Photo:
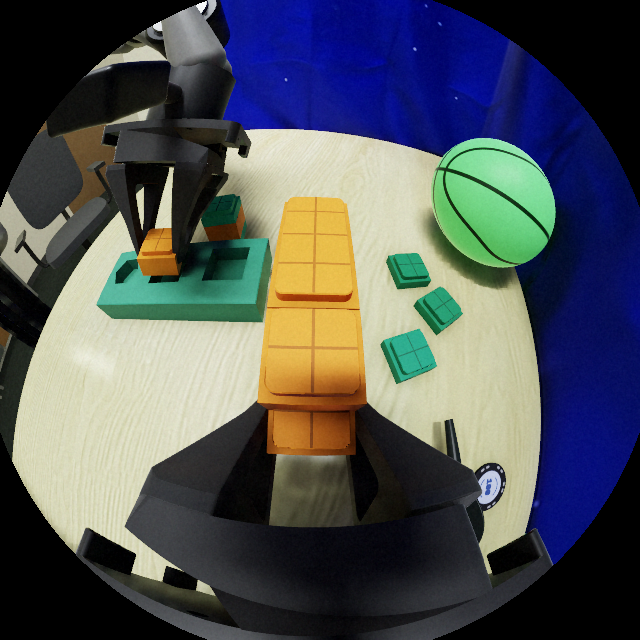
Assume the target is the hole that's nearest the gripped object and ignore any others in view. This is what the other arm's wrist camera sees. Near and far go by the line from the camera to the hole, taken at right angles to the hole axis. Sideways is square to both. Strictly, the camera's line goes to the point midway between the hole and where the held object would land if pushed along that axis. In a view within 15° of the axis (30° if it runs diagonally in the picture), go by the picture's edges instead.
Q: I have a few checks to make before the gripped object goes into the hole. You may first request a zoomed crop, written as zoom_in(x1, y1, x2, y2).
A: zoom_in(120, 200, 220, 300)
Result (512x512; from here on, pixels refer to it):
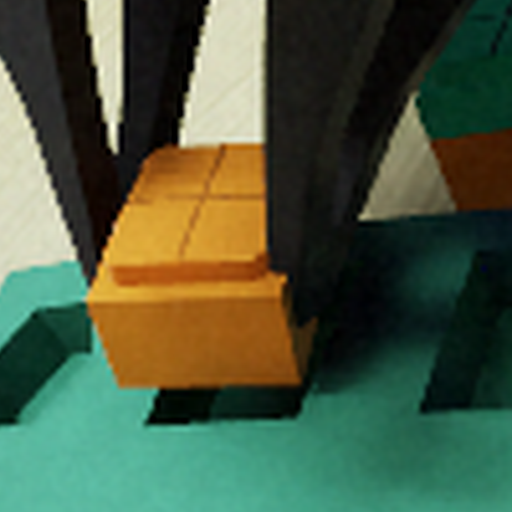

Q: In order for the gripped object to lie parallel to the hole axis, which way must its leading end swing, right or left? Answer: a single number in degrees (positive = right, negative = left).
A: 13

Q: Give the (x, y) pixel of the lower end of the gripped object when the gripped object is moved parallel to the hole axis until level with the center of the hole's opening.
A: (249, 340)

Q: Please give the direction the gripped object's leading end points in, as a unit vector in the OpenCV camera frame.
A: [-0.30, 0.50, 0.81]

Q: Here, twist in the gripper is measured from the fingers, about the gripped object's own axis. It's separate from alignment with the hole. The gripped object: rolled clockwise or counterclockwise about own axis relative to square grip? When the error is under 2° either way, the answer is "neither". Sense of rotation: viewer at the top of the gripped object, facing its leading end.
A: Counterclockwise

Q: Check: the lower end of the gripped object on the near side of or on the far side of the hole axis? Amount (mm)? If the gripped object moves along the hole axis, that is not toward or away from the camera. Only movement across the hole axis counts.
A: 0.4 mm to the far side

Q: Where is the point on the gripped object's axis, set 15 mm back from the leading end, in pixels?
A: (213, 242)

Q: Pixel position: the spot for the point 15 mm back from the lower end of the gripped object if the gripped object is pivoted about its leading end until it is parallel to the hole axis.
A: (189, 246)

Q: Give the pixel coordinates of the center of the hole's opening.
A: (251, 341)

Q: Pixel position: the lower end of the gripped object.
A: (230, 310)

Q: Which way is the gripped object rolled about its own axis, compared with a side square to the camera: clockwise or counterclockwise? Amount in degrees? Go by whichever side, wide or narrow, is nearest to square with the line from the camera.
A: 25° clockwise

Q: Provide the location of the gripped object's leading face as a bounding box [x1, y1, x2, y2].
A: [118, 241, 339, 388]

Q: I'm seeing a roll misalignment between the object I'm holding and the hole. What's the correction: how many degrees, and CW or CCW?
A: 10° CW

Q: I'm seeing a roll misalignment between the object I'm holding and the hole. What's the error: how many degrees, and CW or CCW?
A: 10° CCW
